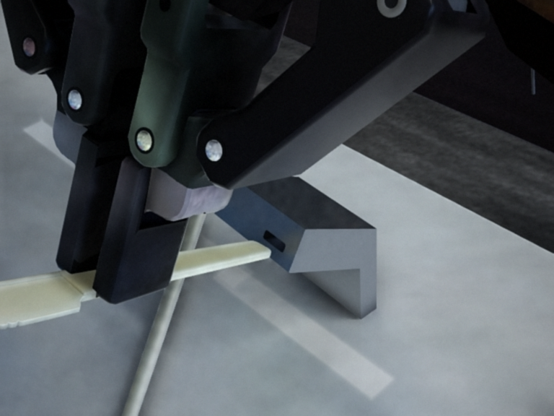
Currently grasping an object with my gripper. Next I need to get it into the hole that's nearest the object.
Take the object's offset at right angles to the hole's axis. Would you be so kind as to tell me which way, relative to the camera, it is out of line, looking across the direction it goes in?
Away from the camera
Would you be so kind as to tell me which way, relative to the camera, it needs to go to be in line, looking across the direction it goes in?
Toward the camera
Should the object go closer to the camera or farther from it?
Closer
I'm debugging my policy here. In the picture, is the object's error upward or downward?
Downward
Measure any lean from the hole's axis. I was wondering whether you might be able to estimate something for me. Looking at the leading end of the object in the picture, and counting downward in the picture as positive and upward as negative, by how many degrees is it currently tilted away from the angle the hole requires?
-5°
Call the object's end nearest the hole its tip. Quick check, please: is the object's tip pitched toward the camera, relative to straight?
No
